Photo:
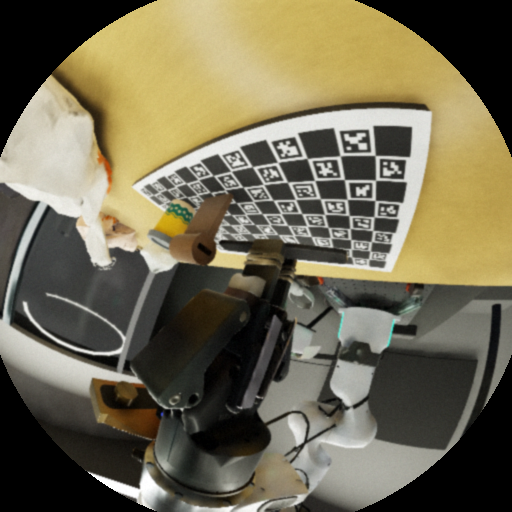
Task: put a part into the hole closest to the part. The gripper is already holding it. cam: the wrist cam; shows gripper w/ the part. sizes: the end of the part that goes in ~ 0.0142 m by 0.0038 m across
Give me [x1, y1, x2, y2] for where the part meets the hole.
[180, 200, 280, 300]
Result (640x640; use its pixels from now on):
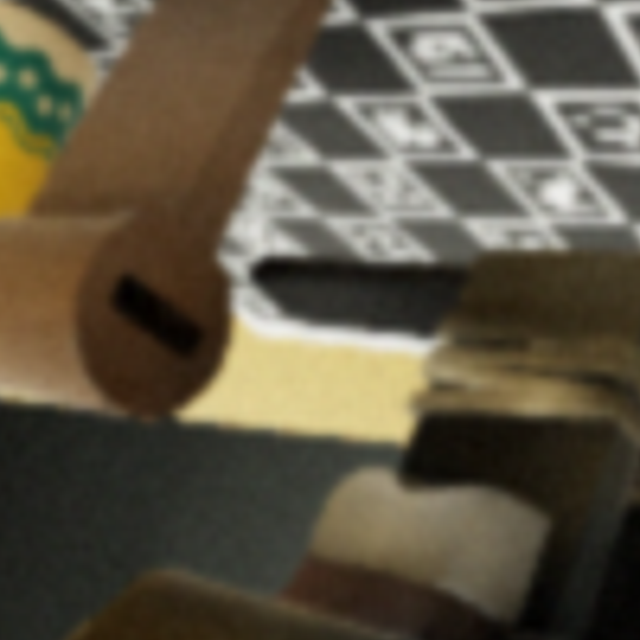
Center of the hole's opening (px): (158, 317)
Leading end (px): (271, 289)
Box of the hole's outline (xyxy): [107, 270, 205, 362]
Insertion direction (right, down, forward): [-0.79, -0.08, 0.61]
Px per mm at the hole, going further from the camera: 6.2
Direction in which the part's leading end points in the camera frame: [-0.79, -0.10, 0.61]
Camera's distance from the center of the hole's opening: 15.6 cm
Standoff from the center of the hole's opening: 1.4 mm
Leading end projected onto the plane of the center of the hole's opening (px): (264, 288)
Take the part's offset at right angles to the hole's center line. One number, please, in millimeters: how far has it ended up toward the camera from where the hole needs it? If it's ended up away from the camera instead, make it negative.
-17.9 mm
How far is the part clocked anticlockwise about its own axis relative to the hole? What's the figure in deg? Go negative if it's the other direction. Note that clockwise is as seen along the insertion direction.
-4
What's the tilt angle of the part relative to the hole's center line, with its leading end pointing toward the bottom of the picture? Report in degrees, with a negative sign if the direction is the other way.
-1
